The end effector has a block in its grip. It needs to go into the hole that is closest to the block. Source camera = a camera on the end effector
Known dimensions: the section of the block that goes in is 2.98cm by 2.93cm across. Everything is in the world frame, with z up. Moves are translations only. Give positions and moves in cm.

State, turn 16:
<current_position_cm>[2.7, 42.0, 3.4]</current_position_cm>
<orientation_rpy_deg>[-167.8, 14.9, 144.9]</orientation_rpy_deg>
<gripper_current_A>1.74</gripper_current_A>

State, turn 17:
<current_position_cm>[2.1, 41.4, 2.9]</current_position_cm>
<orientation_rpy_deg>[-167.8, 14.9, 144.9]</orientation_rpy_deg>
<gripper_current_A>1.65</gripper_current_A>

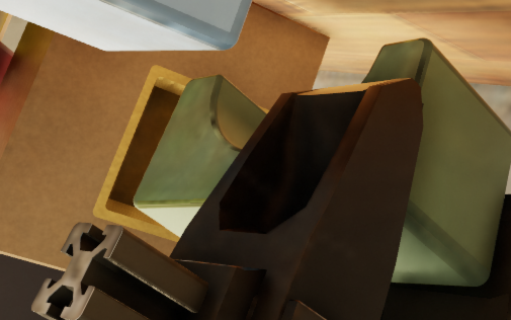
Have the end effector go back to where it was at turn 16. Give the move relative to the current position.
[0.6, 0.6, 0.5]
